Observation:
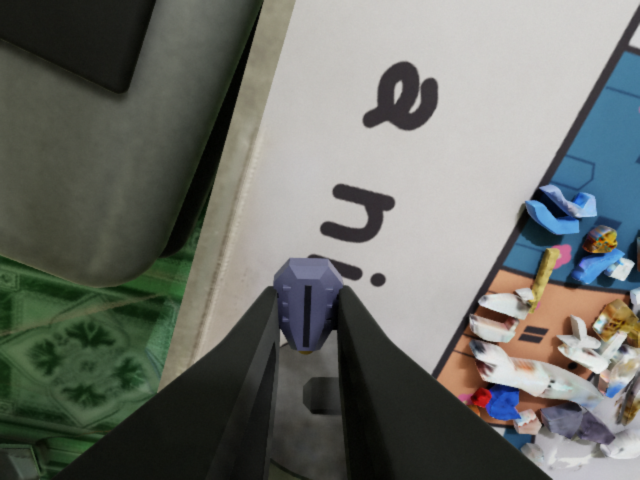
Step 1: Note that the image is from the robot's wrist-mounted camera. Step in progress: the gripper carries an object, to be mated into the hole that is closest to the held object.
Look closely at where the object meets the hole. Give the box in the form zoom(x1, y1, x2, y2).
zoom(220, 230, 470, 480)
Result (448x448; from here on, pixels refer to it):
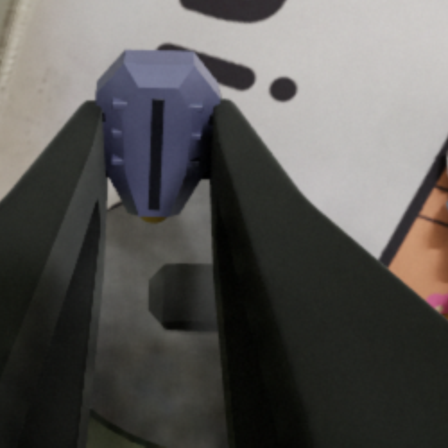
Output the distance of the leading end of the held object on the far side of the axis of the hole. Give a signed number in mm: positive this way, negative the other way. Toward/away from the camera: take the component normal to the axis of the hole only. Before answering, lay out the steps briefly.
Leading end at (153, 213), hole at (214, 295)
Gap along the axis ≈ 17.1 mm
Pushed straight in, it lands at (150, 295)
Its miss has a component of 3.8 px closer to the camera
Scale that way ≈ 4.35 px/mm
Offset = 3.8 / 4.35 = 0.9 mm
Answer: -0.9
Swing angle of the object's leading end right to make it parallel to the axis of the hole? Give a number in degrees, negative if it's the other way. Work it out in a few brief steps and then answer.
Leading end at (153, 213)
20 mm back along its center line: (157, 107)
If it were straight, that would be at (157, 104)
The difference has a component of 0.1 px right
At about 6.73 px/mm, that's 0.1 / 6.73 = 0.0 mm
Its rear end leans asin(0.0 / 20) = 0° that way
Answer: 0
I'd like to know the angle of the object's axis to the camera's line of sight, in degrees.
49
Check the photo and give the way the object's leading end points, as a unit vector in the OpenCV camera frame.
[-0.04, 0.89, 0.45]
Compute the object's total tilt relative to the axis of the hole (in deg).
3
